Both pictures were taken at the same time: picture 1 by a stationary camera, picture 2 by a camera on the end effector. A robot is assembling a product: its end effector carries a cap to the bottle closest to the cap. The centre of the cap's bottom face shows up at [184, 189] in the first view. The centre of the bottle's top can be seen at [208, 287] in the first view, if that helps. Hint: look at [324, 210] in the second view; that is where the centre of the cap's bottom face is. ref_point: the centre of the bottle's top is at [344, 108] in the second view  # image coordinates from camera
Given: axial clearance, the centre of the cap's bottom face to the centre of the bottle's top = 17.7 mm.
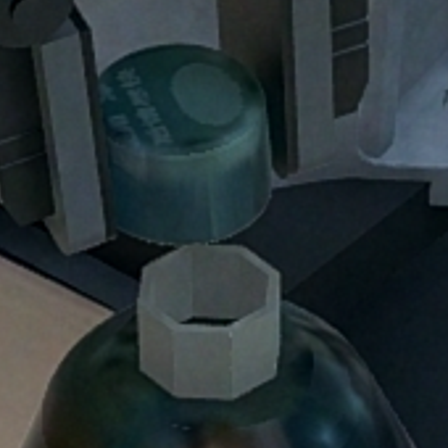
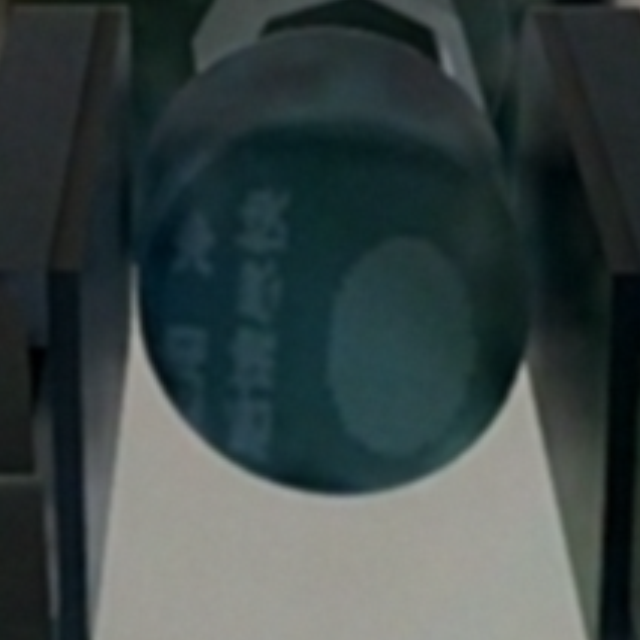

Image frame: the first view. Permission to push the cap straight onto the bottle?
Not yet. Swing the cap's back end 3 degrees right and 2 degrees farther from the camera, pivoting on its leading end. Move the cap 3 mm right and 1 mm farther from the camera. Then guide it straight on.

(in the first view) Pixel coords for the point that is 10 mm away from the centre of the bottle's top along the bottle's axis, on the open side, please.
[207, 229]

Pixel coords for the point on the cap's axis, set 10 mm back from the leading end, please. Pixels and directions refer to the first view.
[178, 130]

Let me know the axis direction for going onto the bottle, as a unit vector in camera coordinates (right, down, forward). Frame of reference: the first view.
[0.05, 0.73, 0.68]

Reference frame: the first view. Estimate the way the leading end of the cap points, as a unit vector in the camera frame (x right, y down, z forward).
[0.09, 0.70, 0.70]

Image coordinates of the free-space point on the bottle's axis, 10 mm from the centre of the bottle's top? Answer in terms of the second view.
[360, 162]

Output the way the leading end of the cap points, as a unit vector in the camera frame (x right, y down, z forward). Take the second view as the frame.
[0.00, -0.26, 0.97]

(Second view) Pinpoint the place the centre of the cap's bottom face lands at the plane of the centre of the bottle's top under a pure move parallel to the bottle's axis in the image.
[300, 109]

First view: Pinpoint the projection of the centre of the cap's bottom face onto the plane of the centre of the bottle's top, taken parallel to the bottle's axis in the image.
[187, 294]
